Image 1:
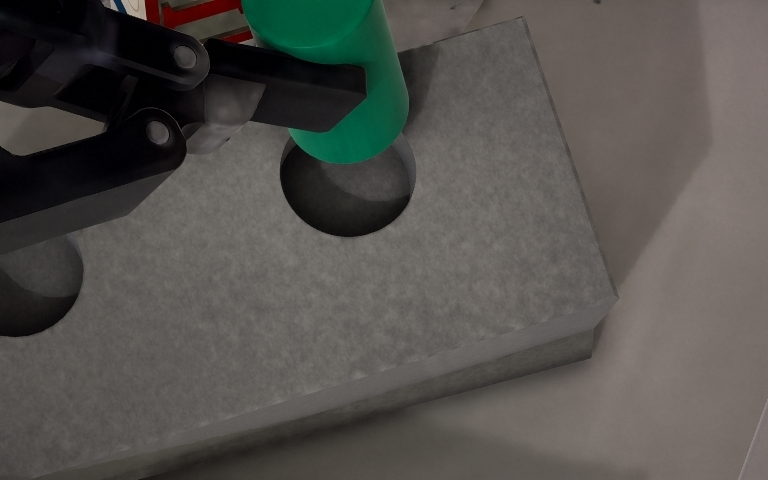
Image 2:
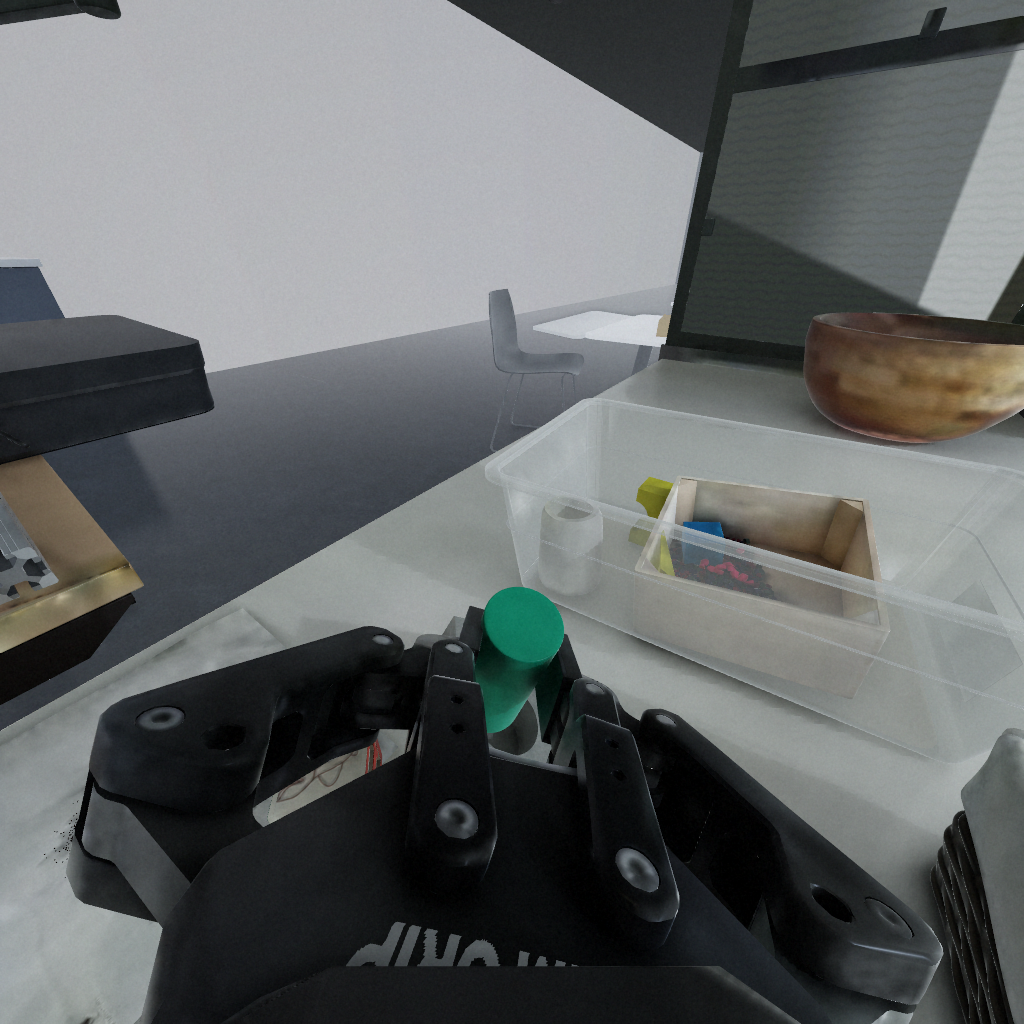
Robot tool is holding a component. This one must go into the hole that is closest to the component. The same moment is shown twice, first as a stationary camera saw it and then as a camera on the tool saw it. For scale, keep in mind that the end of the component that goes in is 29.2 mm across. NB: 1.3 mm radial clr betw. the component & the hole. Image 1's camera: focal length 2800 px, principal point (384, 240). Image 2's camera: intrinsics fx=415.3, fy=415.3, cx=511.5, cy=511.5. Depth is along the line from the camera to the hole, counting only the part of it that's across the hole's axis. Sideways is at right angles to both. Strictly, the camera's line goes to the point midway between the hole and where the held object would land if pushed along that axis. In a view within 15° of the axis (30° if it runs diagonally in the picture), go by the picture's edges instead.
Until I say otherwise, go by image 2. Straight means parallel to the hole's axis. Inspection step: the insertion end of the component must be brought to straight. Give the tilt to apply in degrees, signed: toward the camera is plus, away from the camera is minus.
16°
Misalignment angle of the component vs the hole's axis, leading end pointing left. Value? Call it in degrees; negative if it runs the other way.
-5
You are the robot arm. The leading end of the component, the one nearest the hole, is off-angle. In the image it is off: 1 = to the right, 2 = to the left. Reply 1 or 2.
1
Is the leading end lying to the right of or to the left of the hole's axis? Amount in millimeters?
Left, 11.8 mm
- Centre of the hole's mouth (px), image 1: (348, 171)
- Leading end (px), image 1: (347, 108)
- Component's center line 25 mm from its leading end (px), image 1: (329, 61)
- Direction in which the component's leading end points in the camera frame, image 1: [0.14, 0.37, 0.92]
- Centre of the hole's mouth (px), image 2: (507, 717)
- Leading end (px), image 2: (488, 697)
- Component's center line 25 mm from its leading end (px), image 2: (501, 671)
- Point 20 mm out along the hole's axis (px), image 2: (529, 693)
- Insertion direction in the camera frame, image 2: [-0.46, 0.75, 0.48]
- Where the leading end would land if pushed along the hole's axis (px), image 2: (480, 706)
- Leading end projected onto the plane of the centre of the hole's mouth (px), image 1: (345, 116)
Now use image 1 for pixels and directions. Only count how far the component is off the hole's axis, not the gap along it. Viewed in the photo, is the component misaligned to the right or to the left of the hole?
Left
